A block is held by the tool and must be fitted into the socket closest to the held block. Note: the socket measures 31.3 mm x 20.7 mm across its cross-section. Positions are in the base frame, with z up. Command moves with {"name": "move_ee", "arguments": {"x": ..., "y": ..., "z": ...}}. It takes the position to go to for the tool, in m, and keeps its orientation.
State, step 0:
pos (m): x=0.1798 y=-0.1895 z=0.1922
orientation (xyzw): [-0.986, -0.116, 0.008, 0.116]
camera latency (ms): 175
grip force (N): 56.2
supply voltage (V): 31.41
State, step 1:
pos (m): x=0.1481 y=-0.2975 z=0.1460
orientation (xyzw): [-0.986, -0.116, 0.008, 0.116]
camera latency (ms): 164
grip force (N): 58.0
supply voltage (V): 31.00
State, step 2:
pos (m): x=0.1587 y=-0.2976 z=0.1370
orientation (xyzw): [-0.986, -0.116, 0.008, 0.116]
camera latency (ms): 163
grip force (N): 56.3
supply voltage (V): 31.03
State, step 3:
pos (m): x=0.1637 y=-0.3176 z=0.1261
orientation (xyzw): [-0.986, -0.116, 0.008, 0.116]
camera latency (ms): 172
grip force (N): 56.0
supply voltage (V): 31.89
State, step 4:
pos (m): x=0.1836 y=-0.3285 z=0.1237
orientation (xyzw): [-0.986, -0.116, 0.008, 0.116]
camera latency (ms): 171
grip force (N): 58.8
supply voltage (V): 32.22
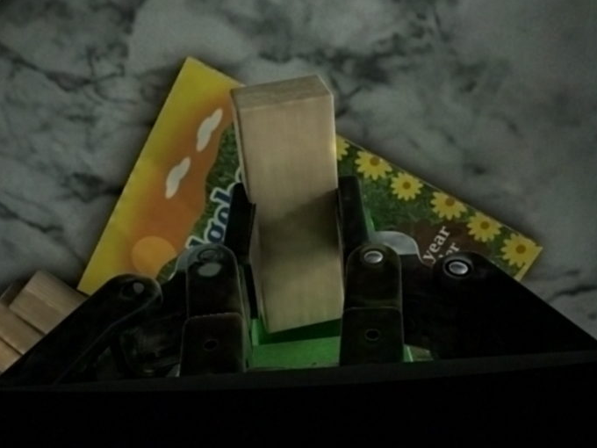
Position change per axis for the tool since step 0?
x=0.0038 y=-0.1390 z=-0.0685
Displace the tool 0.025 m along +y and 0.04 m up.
{"name": "move_ee", "arguments": {"x": 0.1836, "y": -0.3035, "z": 0.1637}}
